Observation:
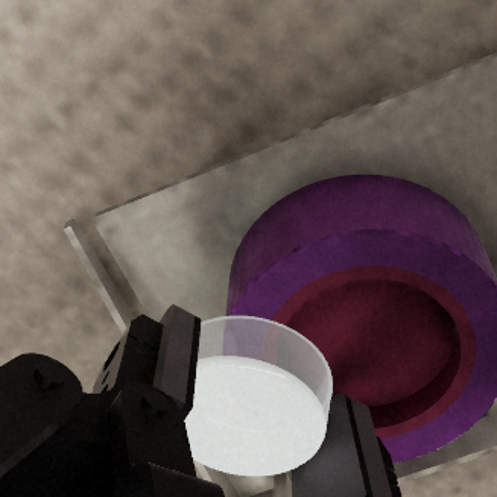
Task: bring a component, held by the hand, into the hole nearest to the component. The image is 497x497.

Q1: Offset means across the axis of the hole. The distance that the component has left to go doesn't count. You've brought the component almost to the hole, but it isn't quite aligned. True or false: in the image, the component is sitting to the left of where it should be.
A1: True

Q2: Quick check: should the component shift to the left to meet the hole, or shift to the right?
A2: It should shift to the right.

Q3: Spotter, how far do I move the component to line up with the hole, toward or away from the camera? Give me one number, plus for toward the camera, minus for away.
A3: -1.4 mm

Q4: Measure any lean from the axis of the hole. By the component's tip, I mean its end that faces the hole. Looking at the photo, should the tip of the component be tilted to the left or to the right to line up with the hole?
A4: To the left.

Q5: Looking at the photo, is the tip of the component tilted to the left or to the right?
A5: To the right.

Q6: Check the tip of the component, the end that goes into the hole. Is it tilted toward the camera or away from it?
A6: Toward the camera
